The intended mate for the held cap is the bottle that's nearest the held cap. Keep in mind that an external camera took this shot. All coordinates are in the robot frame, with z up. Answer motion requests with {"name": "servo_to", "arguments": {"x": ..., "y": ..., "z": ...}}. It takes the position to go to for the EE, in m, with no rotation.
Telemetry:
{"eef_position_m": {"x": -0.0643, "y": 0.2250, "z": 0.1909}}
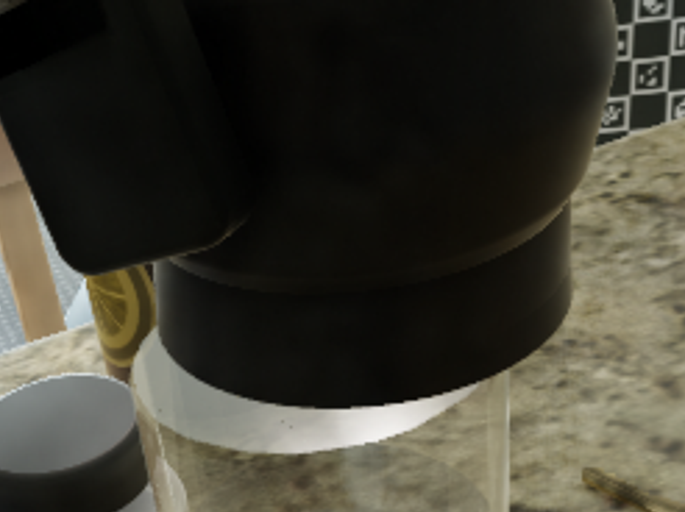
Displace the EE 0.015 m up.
{"name": "servo_to", "arguments": {"x": -0.0643, "y": 0.2250, "z": 0.2059}}
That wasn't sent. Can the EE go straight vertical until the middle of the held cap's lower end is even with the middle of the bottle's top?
{"name": "servo_to", "arguments": {"x": -0.0643, "y": 0.2250, "z": 0.1886}}
